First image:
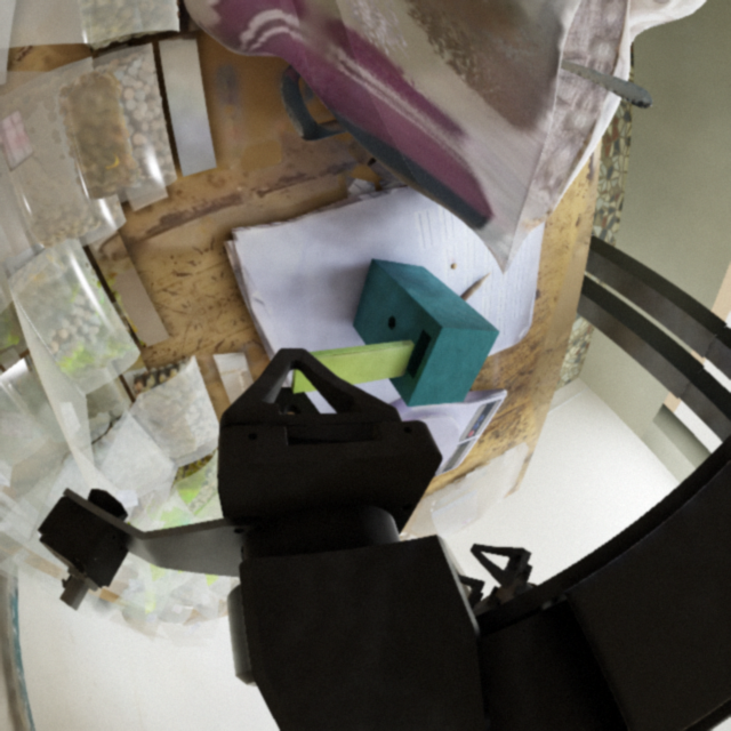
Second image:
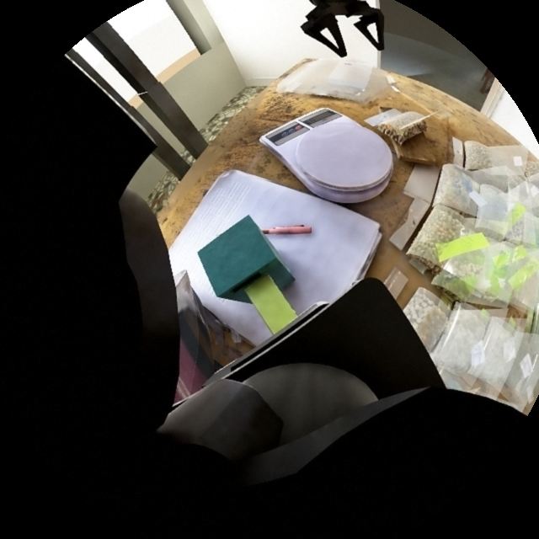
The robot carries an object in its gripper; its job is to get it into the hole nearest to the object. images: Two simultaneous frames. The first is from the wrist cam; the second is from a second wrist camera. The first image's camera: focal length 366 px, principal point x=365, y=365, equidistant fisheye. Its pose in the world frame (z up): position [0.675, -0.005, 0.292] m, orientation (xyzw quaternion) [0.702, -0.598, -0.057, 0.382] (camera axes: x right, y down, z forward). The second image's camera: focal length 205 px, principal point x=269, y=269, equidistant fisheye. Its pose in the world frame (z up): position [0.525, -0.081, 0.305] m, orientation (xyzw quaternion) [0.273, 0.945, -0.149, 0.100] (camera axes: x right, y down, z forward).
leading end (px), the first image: x=407, y=358
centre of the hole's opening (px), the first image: x=418, y=354
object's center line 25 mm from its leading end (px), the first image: x=373, y=363
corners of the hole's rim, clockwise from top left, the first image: x=422, y=328, x=431, y=338, x=413, y=379, x=406, y=369
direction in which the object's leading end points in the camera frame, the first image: [0.87, -0.13, 0.48]
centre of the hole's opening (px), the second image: x=245, y=283
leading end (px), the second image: x=256, y=281
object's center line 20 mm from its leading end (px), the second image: x=267, y=299
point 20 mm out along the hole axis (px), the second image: x=256, y=302
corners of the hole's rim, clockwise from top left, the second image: x=229, y=291, x=258, y=272, x=262, y=274, x=234, y=293
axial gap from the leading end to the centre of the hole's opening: 2.2 mm
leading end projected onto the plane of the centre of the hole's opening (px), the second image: x=255, y=279
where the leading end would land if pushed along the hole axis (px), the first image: x=409, y=358
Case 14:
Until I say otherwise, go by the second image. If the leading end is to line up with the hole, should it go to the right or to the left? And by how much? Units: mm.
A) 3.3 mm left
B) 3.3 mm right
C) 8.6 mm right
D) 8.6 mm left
D
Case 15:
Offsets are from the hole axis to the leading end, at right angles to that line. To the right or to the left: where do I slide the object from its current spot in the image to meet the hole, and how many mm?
To the left, 8.6 mm
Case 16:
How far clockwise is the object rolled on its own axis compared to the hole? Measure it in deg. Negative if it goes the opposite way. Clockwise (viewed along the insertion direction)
1.0
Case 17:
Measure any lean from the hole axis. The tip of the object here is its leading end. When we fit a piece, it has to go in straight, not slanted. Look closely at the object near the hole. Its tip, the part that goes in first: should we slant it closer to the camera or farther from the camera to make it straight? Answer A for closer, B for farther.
A
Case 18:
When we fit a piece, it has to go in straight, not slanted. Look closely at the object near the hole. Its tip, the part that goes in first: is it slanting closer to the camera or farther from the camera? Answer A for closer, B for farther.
B
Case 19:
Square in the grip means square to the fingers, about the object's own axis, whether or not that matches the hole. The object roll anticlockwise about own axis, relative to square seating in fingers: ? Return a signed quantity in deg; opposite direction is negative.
-0.8
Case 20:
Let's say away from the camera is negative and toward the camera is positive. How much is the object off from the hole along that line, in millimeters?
-4.2 mm
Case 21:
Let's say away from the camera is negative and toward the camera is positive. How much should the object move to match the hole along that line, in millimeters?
+4.2 mm
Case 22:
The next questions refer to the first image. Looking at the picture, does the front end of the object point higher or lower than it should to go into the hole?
higher
